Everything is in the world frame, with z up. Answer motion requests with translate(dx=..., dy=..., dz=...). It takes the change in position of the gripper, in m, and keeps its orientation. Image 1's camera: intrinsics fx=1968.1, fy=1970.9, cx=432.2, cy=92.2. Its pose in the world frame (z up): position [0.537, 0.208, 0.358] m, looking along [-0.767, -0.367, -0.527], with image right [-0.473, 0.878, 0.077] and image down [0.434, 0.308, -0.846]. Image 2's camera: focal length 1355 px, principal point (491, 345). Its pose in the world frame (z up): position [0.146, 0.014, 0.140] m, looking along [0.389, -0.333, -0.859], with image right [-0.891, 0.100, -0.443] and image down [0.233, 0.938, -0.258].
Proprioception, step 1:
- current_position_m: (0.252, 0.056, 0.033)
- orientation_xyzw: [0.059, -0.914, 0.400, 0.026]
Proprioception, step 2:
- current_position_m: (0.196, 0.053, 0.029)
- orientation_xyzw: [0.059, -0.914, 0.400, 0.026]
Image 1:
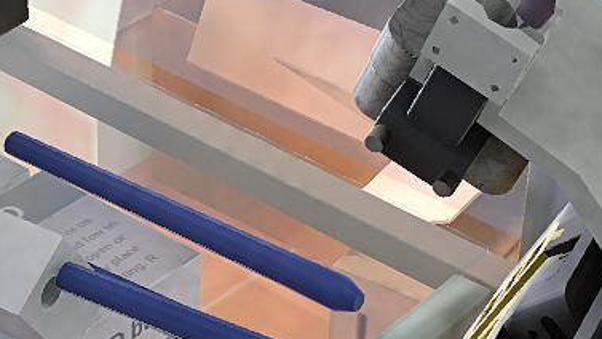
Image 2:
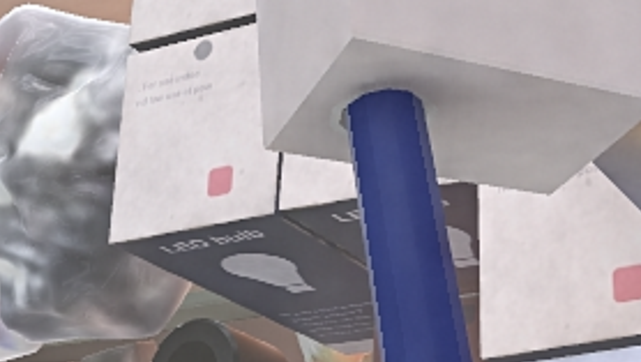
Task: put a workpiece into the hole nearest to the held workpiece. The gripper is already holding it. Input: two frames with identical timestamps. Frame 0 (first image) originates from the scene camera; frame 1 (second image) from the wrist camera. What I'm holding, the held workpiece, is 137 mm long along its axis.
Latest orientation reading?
[0.059, -0.914, 0.400, 0.026]
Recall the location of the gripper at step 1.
(0.252, 0.056, 0.033)
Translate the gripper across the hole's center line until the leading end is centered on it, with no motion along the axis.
translate(dx=0.003, dy=0.000, dz=-0.005)
